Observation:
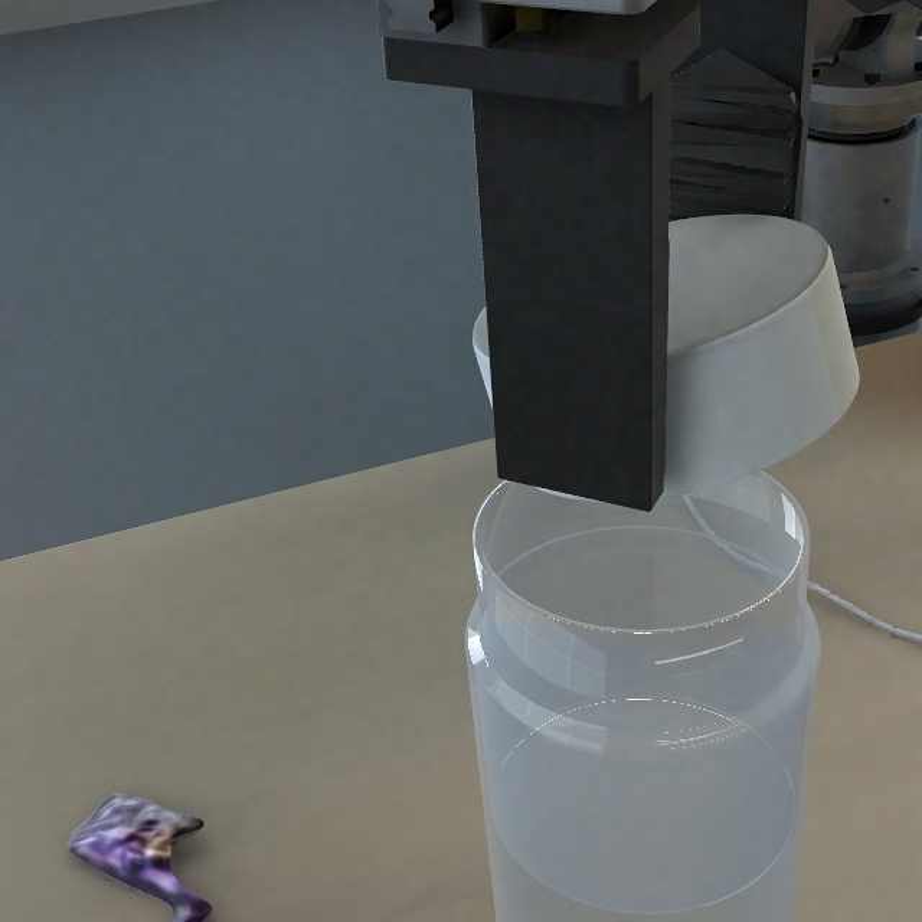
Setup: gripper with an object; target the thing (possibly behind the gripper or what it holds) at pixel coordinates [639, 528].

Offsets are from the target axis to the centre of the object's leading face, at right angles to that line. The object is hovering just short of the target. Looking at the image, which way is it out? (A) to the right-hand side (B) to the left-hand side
A

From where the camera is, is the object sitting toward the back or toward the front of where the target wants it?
back

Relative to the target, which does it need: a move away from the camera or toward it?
toward

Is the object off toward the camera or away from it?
away

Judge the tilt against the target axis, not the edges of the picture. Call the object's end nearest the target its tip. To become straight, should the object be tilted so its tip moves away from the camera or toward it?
It should be tilted so its tip moves away from the camera.

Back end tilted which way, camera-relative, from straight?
Away from the camera.

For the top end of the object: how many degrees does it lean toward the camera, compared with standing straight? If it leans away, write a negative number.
-5°

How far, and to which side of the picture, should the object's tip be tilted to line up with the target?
14° to the left
